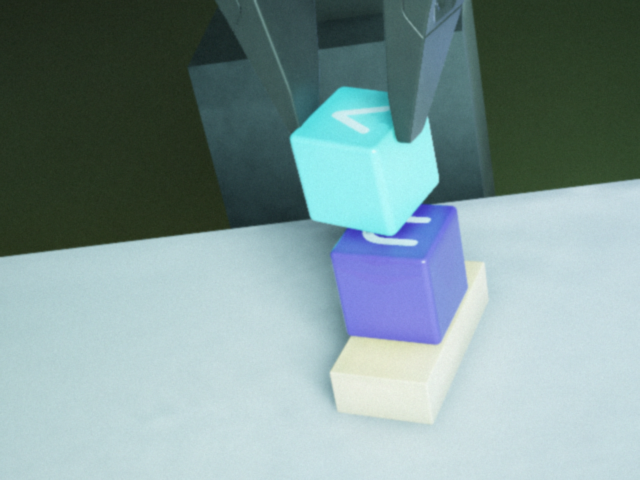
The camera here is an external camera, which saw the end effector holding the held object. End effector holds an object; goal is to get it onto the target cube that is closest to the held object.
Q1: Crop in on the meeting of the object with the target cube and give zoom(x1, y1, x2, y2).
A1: zoom(220, 40, 540, 360)
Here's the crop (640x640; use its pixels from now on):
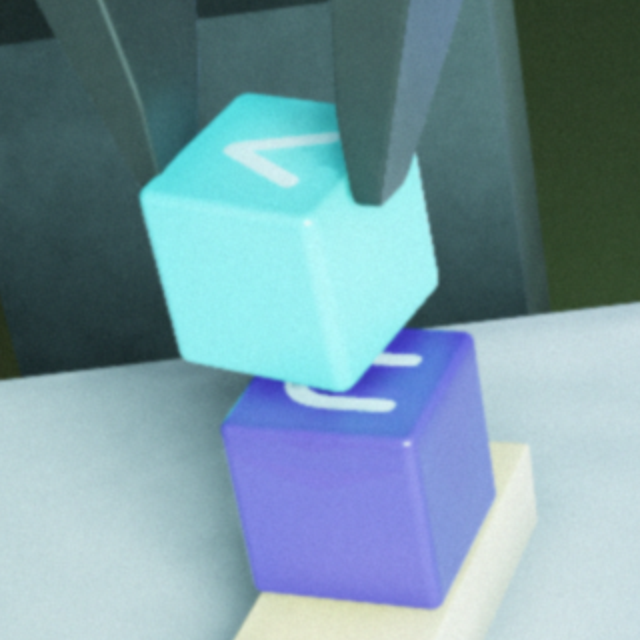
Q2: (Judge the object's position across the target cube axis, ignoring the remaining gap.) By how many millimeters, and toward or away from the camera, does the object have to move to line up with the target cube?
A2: 13.8 mm toward the camera.
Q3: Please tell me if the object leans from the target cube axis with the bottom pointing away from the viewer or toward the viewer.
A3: away
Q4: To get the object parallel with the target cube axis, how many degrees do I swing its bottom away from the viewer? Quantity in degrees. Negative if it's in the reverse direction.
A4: -4
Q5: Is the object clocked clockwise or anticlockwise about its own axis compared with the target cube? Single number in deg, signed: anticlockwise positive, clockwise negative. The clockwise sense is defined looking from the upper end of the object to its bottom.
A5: -11
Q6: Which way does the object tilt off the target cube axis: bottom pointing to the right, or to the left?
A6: right
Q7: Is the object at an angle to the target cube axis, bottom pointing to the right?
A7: yes
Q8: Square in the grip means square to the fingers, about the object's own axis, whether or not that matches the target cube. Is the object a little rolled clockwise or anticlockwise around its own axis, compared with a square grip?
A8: clockwise
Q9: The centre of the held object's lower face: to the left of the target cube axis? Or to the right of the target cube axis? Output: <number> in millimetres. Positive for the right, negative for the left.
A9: -3.7
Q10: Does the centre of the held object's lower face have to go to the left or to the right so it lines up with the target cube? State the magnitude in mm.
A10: right, 3.7 mm
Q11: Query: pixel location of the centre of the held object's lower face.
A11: (311, 323)
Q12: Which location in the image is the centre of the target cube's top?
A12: (347, 377)
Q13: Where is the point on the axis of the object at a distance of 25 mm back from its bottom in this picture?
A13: (279, 178)
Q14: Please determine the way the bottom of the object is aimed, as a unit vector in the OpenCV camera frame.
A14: [0.21, 0.79, 0.58]
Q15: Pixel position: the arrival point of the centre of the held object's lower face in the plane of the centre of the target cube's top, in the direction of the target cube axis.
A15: (313, 333)
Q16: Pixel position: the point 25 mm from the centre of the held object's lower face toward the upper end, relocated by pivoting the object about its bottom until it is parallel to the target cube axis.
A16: (282, 171)
